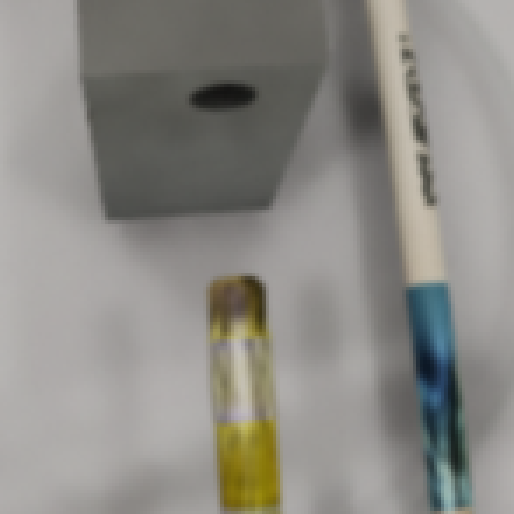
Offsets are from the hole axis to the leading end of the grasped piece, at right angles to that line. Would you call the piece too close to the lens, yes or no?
Yes

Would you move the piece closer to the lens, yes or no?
No

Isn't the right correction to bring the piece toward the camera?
No

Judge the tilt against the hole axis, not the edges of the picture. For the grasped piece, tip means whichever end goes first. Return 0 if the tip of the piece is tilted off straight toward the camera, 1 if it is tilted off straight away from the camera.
0
